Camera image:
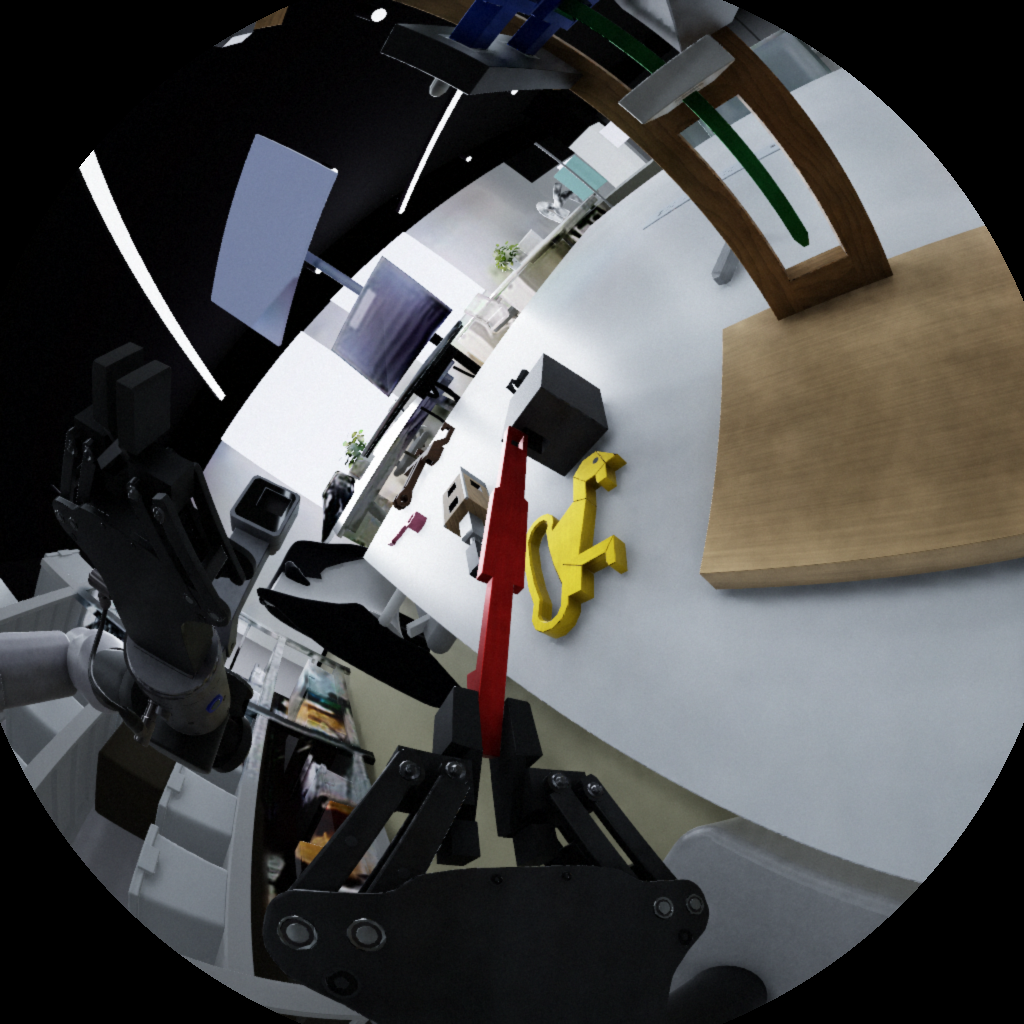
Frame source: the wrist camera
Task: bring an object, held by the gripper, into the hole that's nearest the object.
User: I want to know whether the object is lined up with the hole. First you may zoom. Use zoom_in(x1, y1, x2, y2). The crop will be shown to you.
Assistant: zoom_in(450, 370, 580, 500)
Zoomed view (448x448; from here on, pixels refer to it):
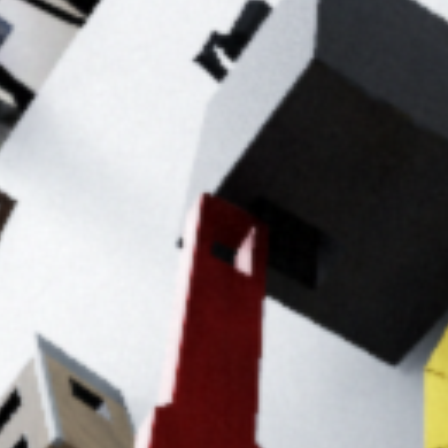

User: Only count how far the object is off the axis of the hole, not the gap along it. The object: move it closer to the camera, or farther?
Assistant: Farther

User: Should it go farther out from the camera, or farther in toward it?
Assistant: Farther out from the camera, 6.6 mm.

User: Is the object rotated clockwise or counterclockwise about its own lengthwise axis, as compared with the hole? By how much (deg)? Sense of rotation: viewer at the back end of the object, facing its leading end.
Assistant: Counterclockwise, 3°

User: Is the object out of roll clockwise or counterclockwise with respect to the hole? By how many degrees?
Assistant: Counterclockwise, 3°

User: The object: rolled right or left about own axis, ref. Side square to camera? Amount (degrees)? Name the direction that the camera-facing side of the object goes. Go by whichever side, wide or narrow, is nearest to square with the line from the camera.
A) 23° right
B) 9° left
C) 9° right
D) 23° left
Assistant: A

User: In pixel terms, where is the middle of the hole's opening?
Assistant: (286, 243)

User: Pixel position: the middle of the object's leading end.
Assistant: (229, 208)

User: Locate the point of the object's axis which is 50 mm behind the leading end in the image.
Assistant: (208, 407)

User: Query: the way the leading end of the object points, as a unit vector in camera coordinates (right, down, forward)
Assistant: [0.06, -0.67, 0.74]

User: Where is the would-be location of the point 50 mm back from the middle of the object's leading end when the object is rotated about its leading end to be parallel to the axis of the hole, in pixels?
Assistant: (195, 414)

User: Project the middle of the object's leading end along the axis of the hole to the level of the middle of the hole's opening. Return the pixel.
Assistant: (230, 201)

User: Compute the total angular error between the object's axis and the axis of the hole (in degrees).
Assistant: 2°
